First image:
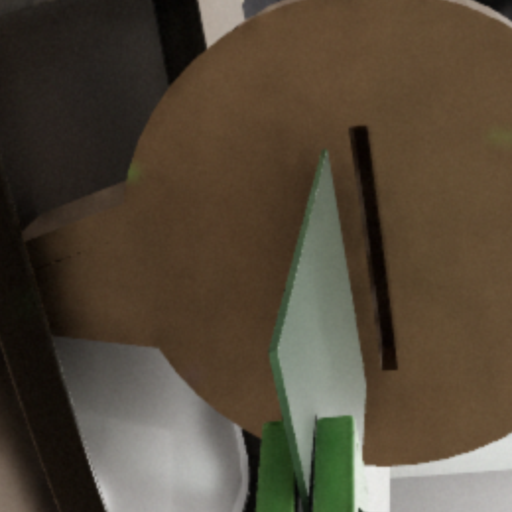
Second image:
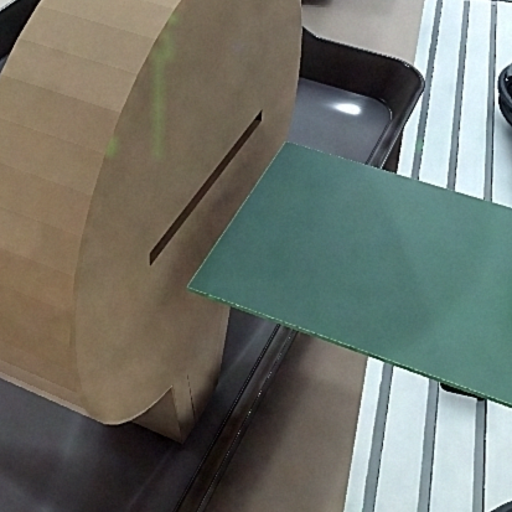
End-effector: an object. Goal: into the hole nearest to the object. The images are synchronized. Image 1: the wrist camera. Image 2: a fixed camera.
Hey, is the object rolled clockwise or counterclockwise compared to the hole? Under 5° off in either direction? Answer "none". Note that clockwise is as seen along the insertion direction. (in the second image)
none

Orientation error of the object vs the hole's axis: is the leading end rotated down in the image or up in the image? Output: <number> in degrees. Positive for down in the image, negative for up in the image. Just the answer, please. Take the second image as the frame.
1

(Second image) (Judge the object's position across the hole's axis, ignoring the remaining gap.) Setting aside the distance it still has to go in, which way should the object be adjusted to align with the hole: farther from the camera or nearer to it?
Nearer

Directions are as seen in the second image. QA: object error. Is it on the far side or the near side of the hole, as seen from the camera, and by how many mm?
Far side, 6.5 mm
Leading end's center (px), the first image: [345, 274]
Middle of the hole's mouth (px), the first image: [375, 255]
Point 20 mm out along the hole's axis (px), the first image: [372, 281]
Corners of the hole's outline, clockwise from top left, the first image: [348, 127], [366, 125], [397, 369], [381, 371]
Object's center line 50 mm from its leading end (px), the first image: [336, 354]
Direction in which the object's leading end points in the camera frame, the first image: [0.10, -0.45, 0.89]
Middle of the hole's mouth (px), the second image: [211, 179]
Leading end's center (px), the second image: [241, 208]
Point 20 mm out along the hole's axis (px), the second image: [266, 197]
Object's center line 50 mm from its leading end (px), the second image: [381, 253]
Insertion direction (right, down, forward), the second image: [-0.92, -0.27, 0.29]
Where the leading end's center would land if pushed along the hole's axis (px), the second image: [212, 198]
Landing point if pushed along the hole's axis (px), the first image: [348, 259]
